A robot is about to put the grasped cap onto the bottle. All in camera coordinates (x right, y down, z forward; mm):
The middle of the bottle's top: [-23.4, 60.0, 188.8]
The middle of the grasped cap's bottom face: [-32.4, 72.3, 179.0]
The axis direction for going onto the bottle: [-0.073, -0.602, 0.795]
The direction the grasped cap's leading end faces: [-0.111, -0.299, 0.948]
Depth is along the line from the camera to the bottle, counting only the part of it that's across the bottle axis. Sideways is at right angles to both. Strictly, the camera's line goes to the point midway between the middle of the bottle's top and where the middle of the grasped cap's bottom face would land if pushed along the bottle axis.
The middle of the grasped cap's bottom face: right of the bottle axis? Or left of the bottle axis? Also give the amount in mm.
left, 10 mm
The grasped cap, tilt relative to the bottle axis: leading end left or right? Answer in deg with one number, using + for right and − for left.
0
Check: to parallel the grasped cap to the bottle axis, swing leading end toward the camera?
yes
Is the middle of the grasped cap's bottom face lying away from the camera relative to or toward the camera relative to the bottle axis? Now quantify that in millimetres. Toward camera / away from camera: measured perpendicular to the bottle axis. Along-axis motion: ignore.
away, 5 mm
